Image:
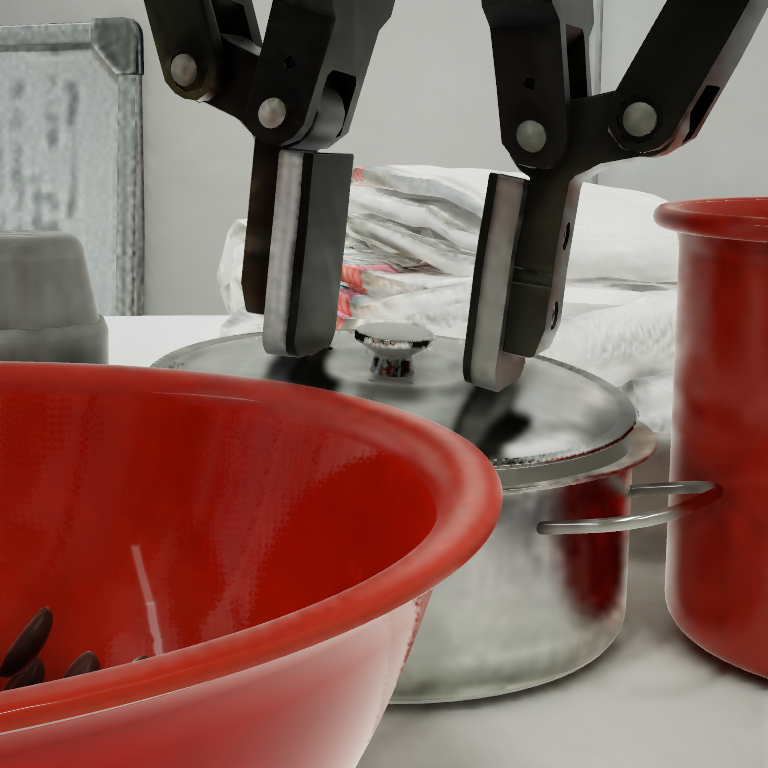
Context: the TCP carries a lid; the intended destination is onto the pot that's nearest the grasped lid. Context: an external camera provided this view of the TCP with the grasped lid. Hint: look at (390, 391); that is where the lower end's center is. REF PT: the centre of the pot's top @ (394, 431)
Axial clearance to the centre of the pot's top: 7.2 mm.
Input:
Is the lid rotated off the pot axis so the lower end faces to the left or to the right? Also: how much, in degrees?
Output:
left, 4.0°
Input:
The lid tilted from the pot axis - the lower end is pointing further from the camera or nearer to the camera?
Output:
further
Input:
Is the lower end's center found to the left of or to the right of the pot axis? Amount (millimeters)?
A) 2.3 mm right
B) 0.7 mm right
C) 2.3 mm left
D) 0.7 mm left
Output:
D
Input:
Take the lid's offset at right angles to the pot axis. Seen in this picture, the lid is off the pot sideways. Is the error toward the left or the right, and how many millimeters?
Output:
Toward the left, 0.7 mm
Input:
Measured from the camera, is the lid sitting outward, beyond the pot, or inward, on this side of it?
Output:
Outward
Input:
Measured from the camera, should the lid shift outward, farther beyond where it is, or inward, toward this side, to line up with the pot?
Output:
Inward
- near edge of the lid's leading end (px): (387, 470)
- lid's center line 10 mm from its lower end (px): (394, 340)
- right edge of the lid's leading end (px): (633, 409)
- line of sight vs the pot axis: 78.1°
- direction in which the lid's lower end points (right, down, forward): [-0.07, 0.96, 0.27]
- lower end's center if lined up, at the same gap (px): (394, 394)
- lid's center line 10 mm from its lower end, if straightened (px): (390, 339)
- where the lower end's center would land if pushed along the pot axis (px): (390, 428)
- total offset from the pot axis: 2.5 mm
